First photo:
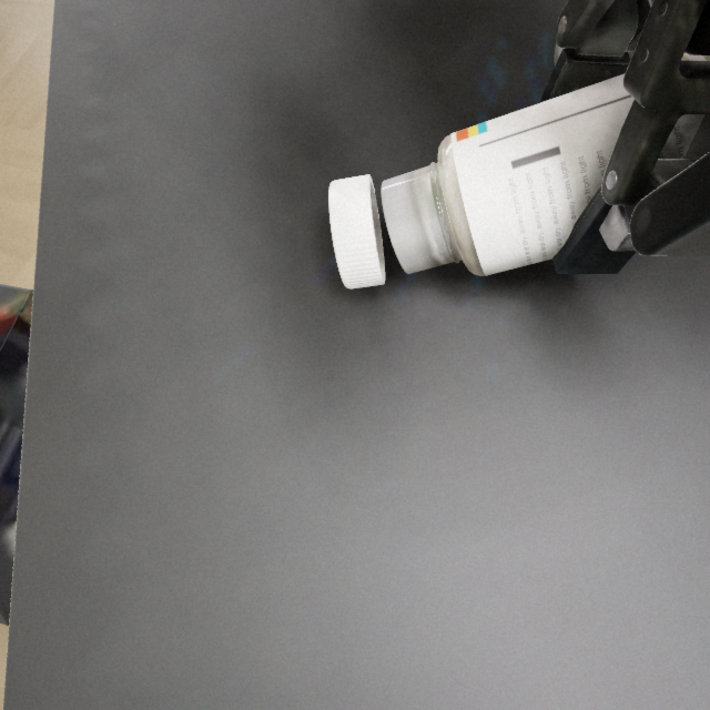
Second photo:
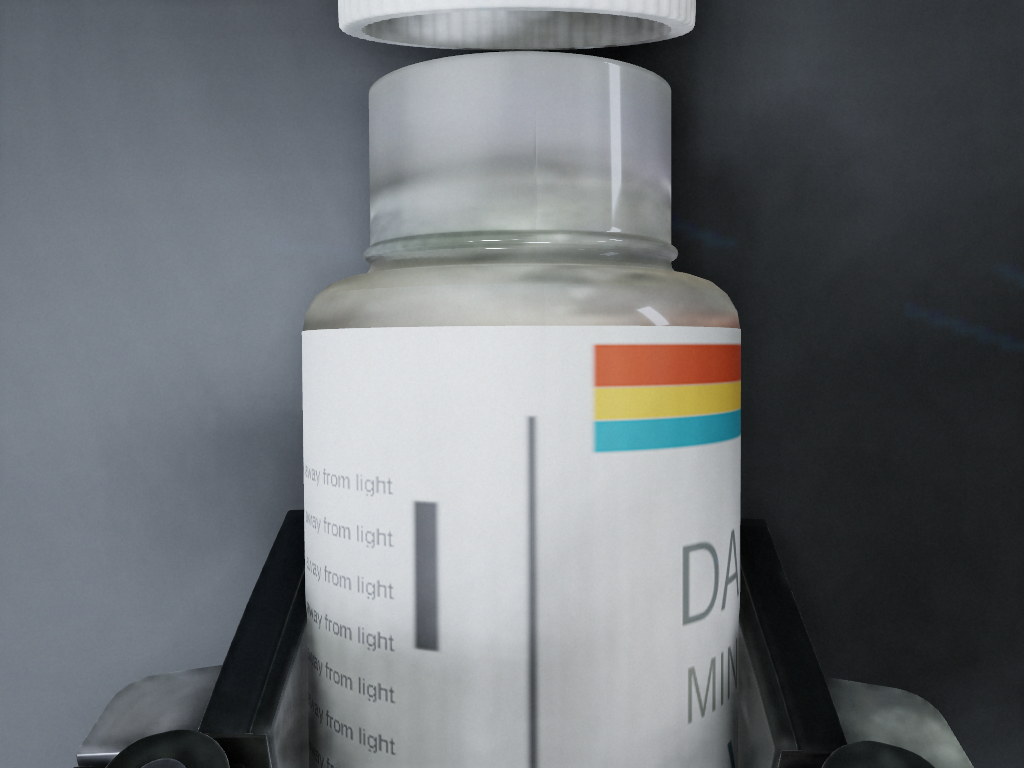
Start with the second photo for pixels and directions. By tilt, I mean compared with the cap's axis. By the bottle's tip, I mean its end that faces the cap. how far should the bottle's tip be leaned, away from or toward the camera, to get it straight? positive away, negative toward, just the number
-12°

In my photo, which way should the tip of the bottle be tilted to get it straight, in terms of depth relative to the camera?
Toward the camera

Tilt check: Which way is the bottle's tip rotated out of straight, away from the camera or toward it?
The tip is rotated 12° away from the camera.
